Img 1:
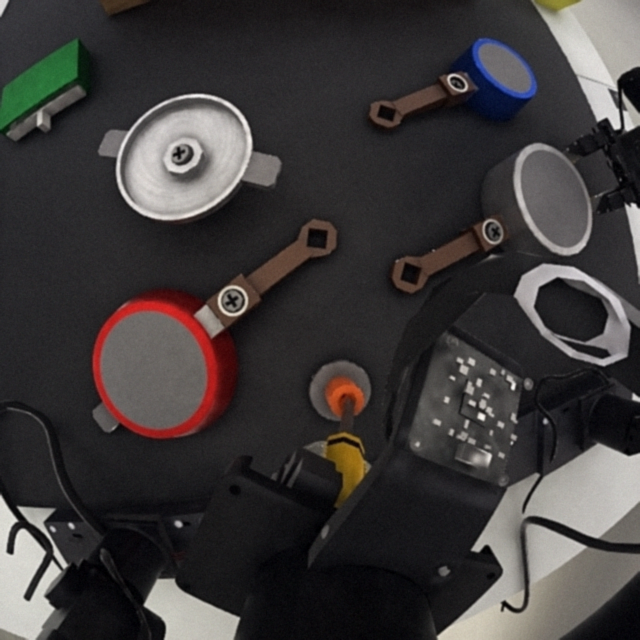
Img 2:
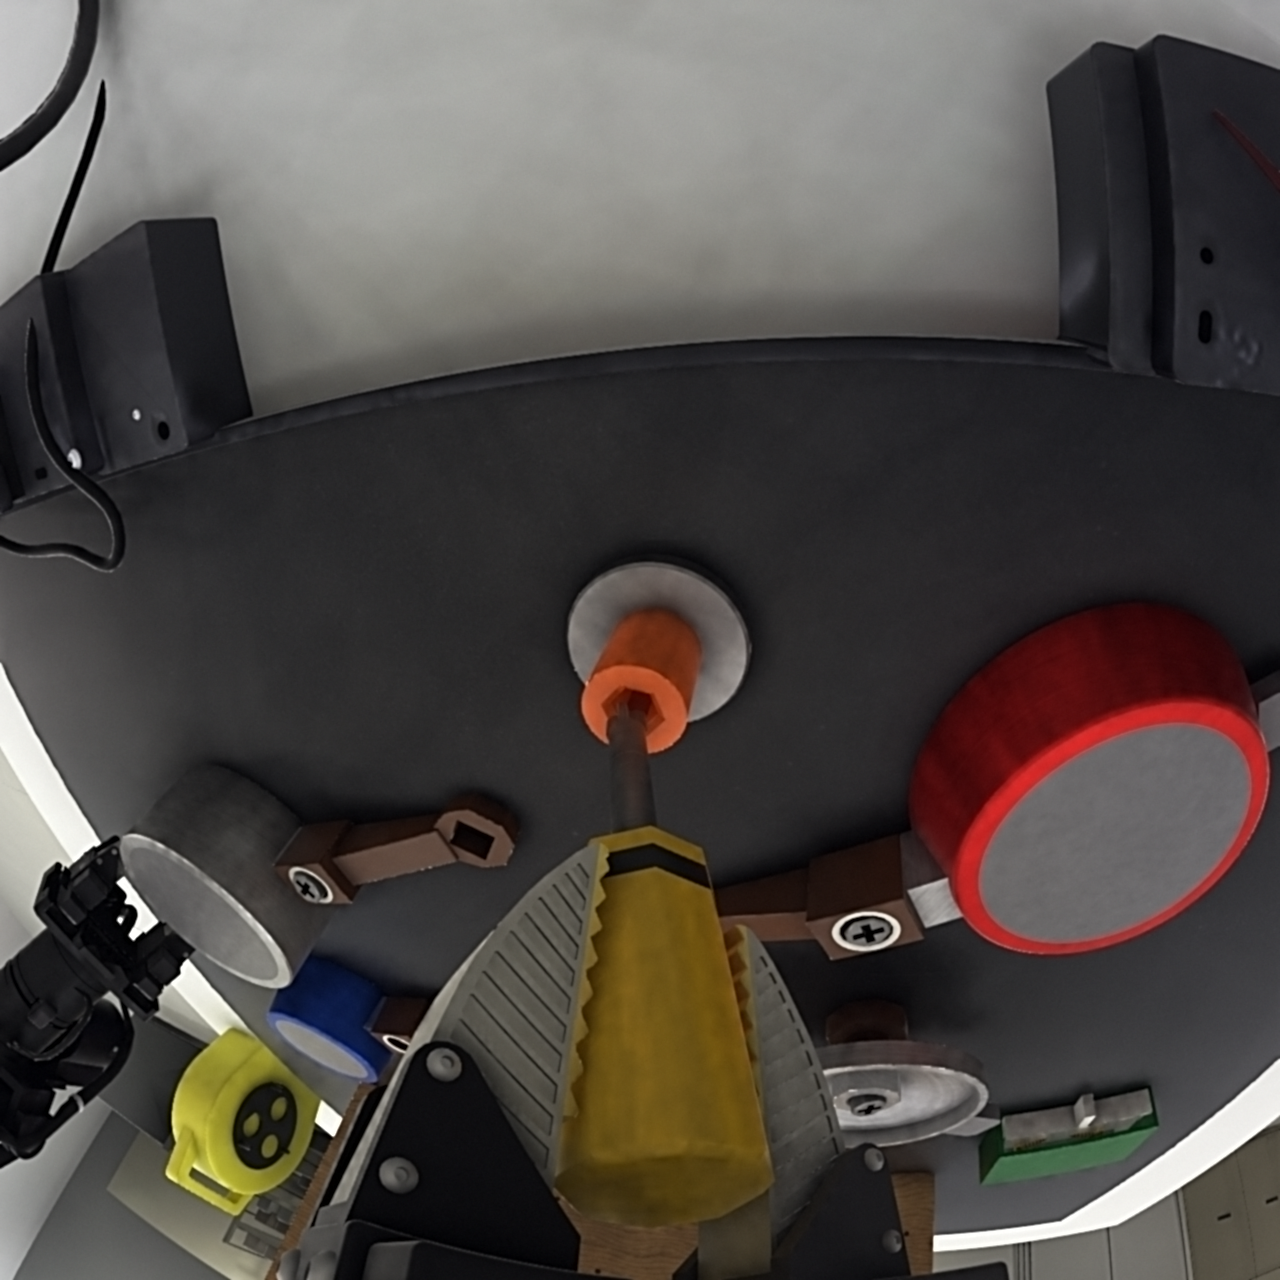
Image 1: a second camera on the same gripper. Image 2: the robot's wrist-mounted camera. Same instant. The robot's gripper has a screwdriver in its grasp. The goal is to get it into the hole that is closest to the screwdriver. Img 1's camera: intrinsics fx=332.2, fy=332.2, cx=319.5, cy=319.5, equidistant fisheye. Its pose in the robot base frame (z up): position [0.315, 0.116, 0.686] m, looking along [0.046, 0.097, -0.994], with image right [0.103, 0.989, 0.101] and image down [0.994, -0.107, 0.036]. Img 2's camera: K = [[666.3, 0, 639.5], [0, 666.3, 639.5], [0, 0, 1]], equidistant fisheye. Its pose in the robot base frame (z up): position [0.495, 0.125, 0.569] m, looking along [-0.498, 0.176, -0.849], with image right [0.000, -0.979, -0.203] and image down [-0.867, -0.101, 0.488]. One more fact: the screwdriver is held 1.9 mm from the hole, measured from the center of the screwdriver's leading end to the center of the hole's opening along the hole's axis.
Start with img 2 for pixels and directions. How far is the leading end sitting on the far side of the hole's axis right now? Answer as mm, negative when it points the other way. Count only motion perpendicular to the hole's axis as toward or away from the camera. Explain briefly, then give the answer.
Img 2: leading end at (625, 715), hole at (632, 712)
Img 1: leading end at (349, 401), hole at (347, 401)
Let g be the gap along the axis, d the offset away from img 2's camera, and s the offset to the right in img 2
s ≈ -1.4 mm
In img 2 it looks 1.6 mm out along the axis: 0.61 g + 0.79 d + 0.01 s = 1.6
In img 1 it looks 1.2 mm out along the axis: 0.33 g - 0.68 d - 0.65 s = 1.2
Solving: g = 2.0 mm, d = 0.5 mm
Final answer: 0.5
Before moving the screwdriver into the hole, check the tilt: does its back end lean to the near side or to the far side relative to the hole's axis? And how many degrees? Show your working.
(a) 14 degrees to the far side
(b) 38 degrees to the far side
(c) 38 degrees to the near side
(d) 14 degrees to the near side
Leading end at (625, 715)
50 mm back along its center line: (634, 832)
If it were straight, that would be at (570, 860)
The difference has a component of 38.7 px to the near side
At about 3.28 px/mm, that's 38.7 / 3.28 = 11.8 mm
Its back end leans asin(11.8 / 50) = 14° that way, so its leading end points to the far side
Final answer: d
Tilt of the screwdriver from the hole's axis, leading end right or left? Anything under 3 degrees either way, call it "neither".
Left
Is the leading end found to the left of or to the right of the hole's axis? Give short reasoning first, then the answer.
Leading end at (625, 715), hole at (632, 712)
Gap along the axis ≈ 1.9 mm
Pushed straight in, it lands at (627, 711)
Its miss has a component of 5.6 px left
Scale that way ≈ 3.88 px/mm
Offset = 5.6 / 3.88 = 1.4 mm
Final answer: Left
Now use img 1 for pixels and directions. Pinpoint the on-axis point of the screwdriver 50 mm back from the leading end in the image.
(345, 436)
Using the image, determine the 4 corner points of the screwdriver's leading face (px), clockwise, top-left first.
(347, 396), (355, 399), (351, 407), (343, 403)
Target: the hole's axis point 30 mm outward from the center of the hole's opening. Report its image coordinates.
(354, 412)
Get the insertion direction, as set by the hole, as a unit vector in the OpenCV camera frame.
[-0.10, -0.04, 0.99]
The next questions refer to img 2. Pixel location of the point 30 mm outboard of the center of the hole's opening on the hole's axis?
(604, 789)
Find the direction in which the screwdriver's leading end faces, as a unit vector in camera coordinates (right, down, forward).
[-0.05, -0.34, 0.94]
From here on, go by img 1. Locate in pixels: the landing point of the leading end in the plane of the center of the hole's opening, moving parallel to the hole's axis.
(348, 401)
